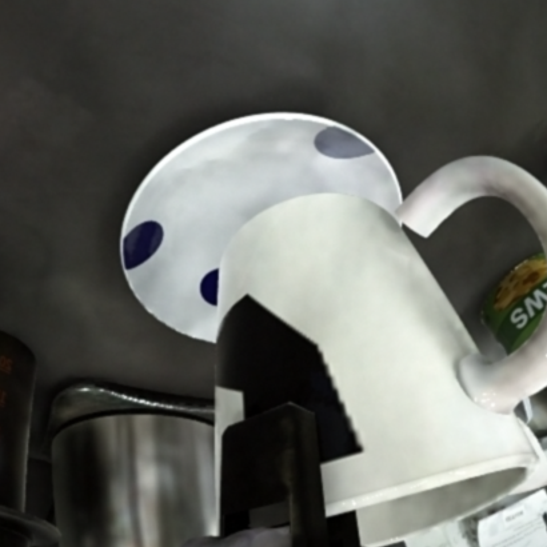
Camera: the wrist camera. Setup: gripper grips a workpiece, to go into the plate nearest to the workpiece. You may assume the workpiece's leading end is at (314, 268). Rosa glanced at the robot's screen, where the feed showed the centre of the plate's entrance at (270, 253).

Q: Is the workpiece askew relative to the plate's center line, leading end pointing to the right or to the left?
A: Right
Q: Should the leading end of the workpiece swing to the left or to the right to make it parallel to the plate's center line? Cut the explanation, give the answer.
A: Left
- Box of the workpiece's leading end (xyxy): [220, 190, 401, 326]
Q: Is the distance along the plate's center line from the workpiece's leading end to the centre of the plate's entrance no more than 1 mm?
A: No
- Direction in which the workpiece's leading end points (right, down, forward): [-0.14, -0.59, 0.80]
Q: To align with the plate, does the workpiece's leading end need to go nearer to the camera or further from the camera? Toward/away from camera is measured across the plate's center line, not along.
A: Further
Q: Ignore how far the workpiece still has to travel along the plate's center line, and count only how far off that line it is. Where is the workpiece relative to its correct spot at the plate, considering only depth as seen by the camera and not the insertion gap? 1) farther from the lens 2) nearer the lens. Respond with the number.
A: 2
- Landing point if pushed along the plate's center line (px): (295, 227)
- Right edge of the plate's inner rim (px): (398, 201)
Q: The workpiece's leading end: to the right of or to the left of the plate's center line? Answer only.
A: Right
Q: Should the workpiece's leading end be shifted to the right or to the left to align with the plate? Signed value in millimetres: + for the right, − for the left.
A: -15.6
